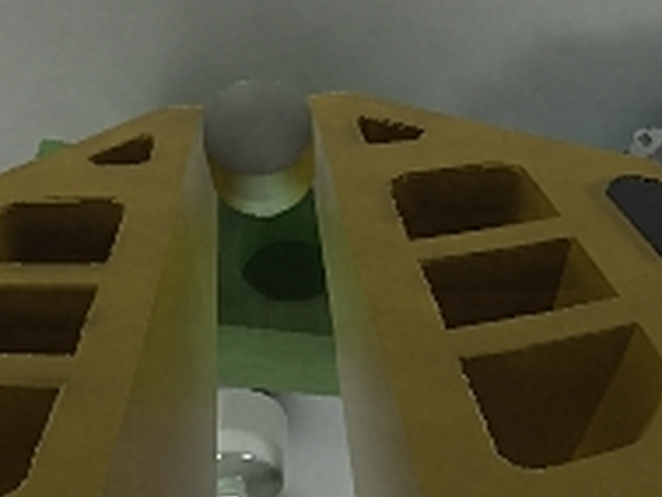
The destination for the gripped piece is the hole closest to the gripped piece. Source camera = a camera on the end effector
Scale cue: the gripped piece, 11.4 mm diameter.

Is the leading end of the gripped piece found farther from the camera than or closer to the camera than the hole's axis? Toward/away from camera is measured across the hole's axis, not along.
farther
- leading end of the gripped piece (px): (267, 200)
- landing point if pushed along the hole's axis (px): (267, 231)
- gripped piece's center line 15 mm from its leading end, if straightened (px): (266, 137)
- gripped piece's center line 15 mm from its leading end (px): (259, 142)
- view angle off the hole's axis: 22.7°

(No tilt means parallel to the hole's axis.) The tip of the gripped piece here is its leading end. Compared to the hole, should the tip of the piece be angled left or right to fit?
Left.
